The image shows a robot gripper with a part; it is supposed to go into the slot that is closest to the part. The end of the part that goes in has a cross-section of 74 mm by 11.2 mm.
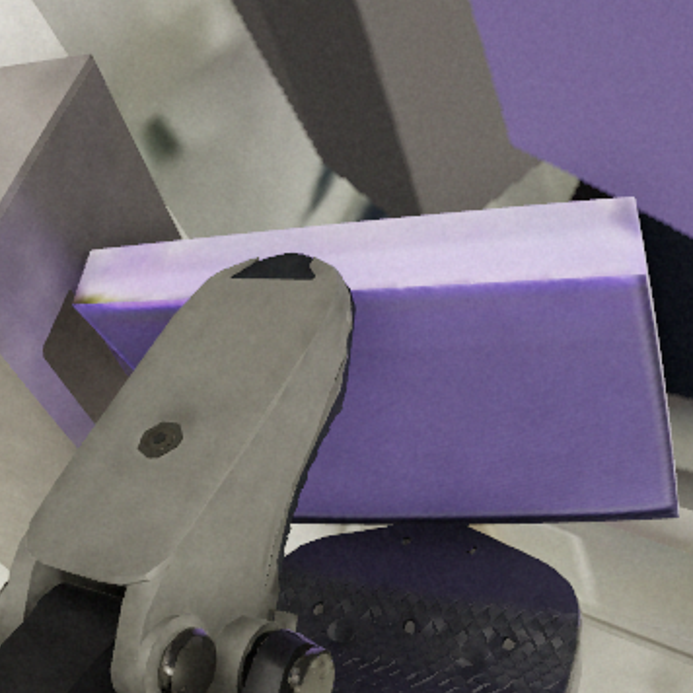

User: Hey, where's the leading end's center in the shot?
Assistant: [195, 407]
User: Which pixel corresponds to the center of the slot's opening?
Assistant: [150, 451]
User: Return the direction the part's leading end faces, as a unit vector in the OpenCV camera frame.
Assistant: [-0.90, 0.08, 0.43]
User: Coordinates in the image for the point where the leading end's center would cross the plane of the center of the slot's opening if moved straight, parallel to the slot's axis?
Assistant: [159, 405]
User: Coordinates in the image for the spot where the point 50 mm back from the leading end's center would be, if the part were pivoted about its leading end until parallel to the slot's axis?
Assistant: [483, 423]
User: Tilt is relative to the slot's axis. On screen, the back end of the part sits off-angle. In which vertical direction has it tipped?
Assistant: Up
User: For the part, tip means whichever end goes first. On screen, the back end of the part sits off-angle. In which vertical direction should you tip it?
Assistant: Down
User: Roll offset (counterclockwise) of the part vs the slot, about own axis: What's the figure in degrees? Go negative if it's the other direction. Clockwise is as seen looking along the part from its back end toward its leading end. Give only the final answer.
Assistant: 2
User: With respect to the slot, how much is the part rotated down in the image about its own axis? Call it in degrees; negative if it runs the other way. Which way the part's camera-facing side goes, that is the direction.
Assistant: 2
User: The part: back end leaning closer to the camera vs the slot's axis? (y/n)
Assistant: Yes
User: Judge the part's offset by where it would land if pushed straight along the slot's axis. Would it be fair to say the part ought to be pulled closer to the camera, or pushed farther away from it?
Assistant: pulled
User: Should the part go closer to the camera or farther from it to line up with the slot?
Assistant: Closer
